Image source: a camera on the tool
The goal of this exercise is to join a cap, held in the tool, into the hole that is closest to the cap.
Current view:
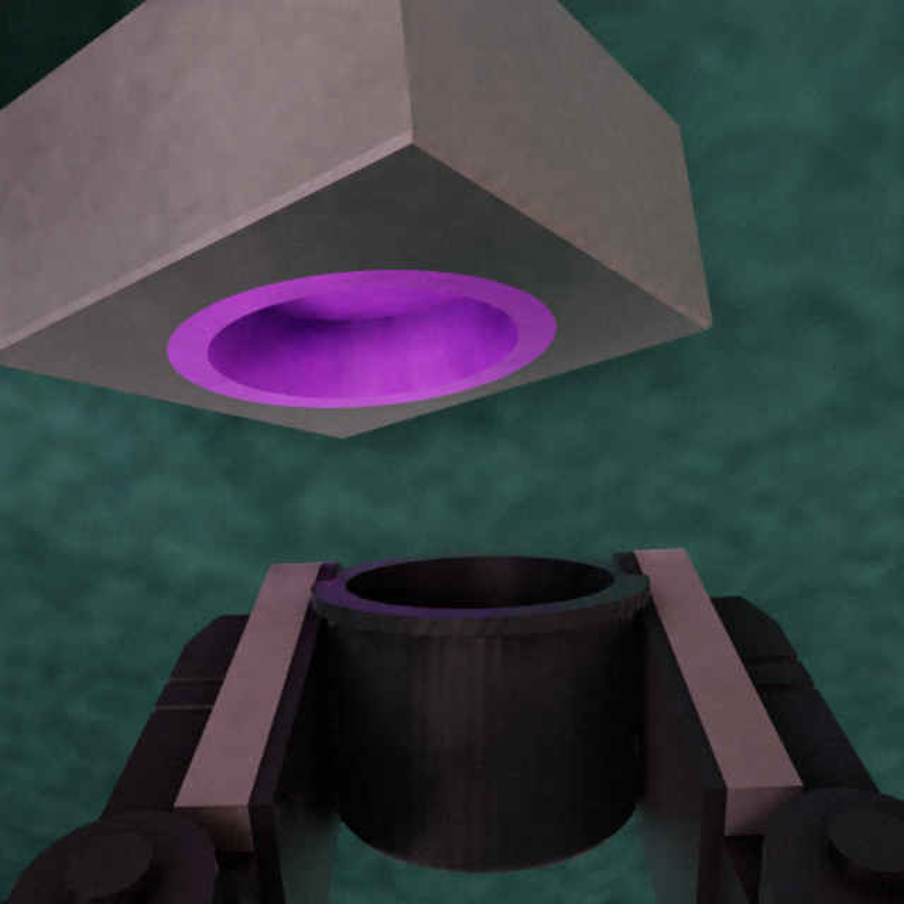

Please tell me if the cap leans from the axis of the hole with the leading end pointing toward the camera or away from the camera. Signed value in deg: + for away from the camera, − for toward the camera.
-17

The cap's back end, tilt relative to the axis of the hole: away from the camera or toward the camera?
away

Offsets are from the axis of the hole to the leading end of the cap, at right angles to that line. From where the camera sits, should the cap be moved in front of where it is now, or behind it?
behind

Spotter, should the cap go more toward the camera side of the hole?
No

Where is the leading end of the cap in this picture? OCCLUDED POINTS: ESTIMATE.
(479, 578)

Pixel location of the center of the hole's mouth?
(365, 351)

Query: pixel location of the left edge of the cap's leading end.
(311, 585)

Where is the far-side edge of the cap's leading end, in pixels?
(472, 551)

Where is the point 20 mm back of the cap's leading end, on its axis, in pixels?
(485, 785)

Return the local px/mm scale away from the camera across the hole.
3.2

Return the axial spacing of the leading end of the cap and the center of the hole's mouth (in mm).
26 mm

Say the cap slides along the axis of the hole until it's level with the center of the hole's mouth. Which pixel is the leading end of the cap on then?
(453, 323)
